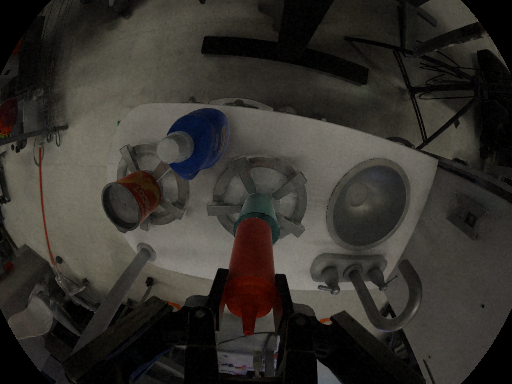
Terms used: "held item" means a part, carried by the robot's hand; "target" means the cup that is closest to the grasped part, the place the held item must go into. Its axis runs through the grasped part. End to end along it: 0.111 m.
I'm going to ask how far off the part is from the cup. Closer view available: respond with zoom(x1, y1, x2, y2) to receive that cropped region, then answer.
zoom(130, 150, 320, 340)
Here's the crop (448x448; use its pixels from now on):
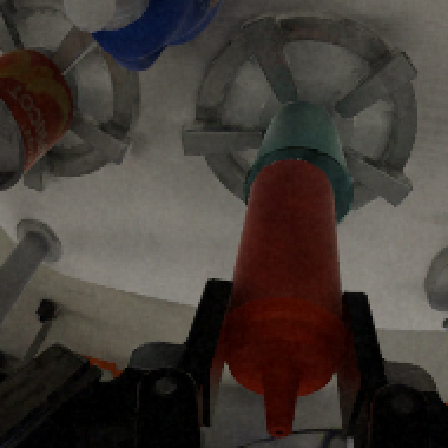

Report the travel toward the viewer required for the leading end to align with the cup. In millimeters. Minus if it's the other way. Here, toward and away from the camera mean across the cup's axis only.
-5

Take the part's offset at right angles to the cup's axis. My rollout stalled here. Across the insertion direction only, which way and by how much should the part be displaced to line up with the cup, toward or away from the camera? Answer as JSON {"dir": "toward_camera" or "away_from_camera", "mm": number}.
{"dir": "away_from_camera", "mm": 5}

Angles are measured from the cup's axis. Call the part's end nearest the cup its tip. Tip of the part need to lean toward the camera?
Yes

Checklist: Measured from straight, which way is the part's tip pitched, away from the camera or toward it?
The tip is pitched 3° away from the camera.

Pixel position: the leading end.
(291, 195)

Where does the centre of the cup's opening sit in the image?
(298, 195)

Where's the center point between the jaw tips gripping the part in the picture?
(284, 311)

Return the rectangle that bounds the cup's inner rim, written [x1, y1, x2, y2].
[245, 148, 350, 236]

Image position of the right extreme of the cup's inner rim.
(351, 198)

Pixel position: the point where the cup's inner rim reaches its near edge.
(301, 148)

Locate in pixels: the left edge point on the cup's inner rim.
(245, 190)

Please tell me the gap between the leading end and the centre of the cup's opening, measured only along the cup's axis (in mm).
9 mm

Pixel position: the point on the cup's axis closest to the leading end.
(297, 205)

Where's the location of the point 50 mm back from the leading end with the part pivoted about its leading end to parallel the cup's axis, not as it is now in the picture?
(284, 276)

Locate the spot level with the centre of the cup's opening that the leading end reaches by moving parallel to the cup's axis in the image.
(292, 184)
